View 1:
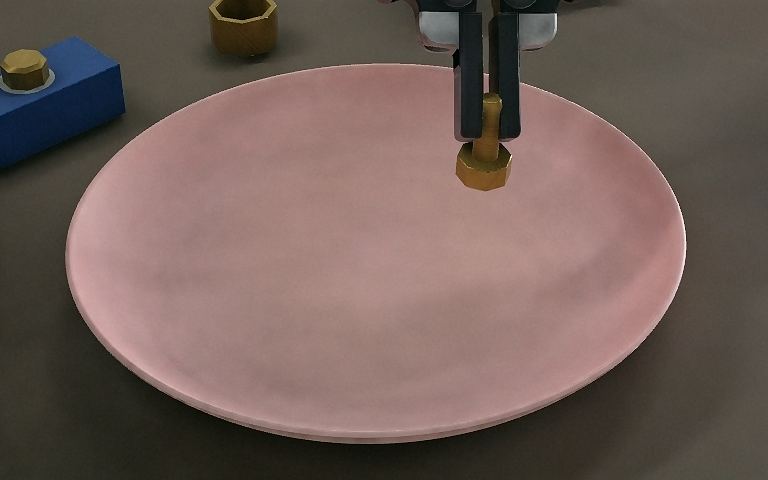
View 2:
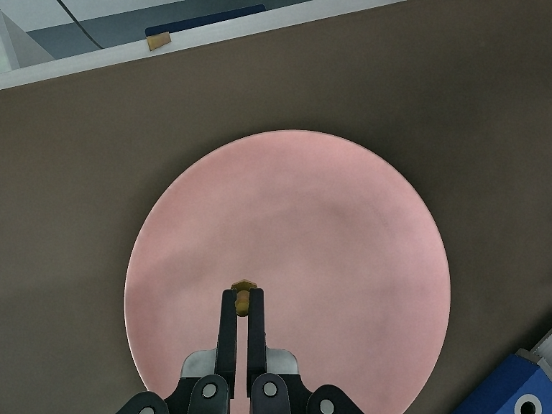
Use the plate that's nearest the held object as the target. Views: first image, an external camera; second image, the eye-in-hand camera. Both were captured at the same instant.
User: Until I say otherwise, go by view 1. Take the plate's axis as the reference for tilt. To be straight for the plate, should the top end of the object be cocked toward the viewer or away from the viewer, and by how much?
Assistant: Away from the viewer, 4°
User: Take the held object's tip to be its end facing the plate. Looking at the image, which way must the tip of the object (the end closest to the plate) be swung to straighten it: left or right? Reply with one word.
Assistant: right
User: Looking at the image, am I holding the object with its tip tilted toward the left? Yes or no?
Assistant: Yes
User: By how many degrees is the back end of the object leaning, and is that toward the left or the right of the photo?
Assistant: 3°, toward the right.
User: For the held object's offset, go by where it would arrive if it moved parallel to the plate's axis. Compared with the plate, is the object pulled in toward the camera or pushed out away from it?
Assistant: Pulled in
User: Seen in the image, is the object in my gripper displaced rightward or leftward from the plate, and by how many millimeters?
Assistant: Rightward, 35 mm
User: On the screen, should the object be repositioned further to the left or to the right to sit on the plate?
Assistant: It should be repositioned further to the left.
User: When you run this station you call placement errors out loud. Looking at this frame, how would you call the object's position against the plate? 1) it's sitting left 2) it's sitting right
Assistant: 2
